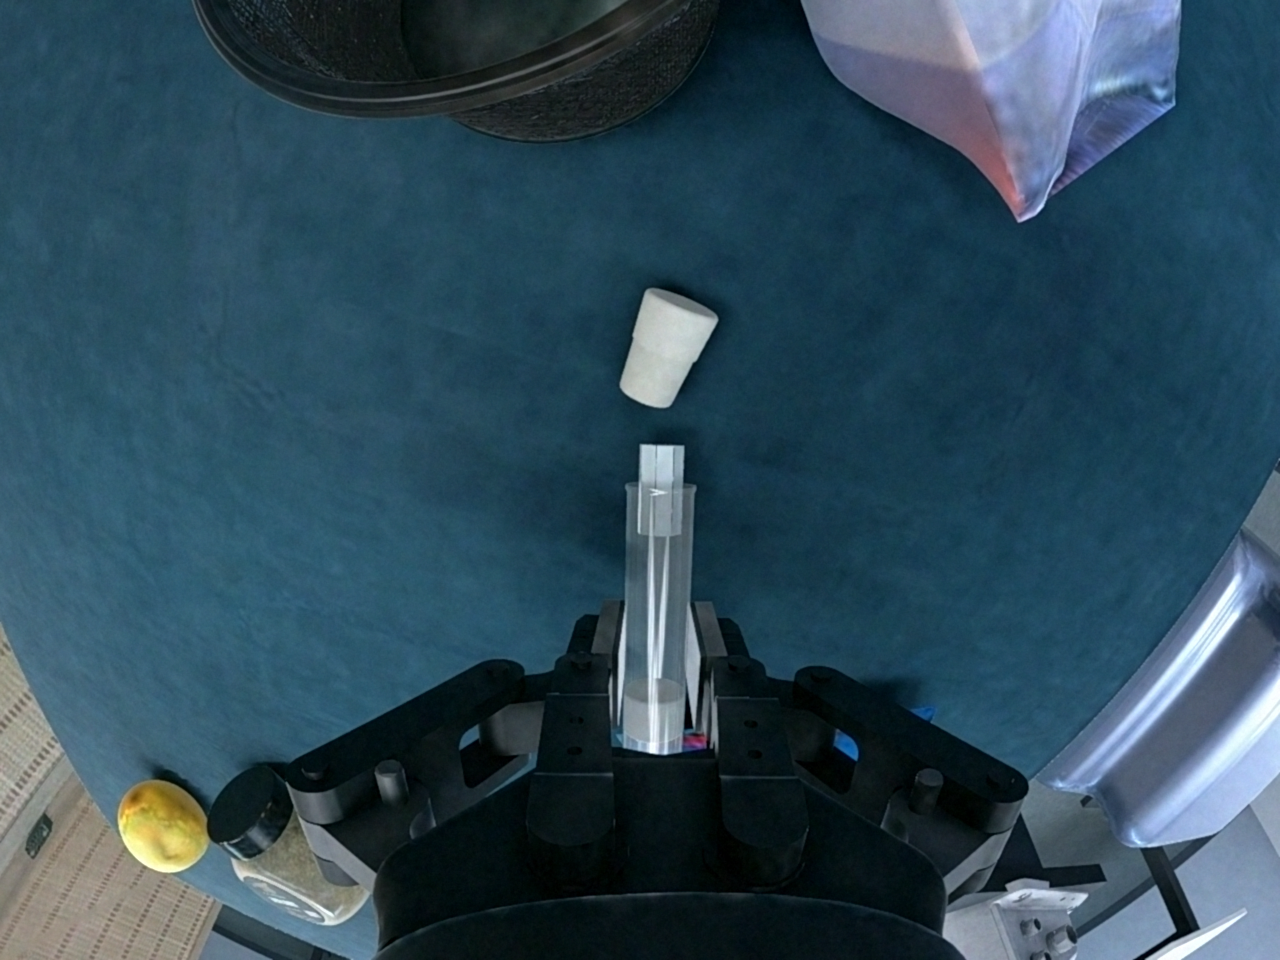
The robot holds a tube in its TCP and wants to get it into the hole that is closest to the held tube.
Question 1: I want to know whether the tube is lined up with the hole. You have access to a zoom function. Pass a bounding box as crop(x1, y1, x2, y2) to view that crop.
crop(520, 290, 810, 580)
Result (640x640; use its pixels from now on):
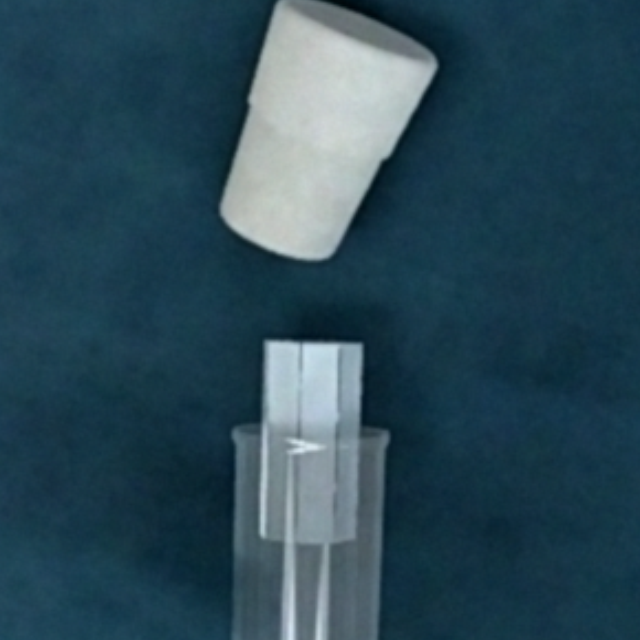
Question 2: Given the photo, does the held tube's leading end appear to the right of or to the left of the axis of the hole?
Right
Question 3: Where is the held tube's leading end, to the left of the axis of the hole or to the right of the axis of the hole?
Right
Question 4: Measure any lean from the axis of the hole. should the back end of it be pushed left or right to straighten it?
left
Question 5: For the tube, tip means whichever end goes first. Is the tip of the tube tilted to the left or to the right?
The tip is tilted to the left.
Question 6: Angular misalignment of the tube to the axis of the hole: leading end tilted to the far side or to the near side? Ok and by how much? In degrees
21° to the far side
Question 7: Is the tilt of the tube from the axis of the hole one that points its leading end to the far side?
Yes
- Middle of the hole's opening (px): [276, 232]
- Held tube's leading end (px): [312, 342]
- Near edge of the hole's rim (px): [267, 248]
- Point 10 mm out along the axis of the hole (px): [247, 303]
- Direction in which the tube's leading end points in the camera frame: [0.02, -1.00, -0.09]
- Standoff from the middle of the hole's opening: 11.8 mm
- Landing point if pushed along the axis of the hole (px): [348, 259]
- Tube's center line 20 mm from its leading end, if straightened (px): [256, 471]
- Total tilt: 30°
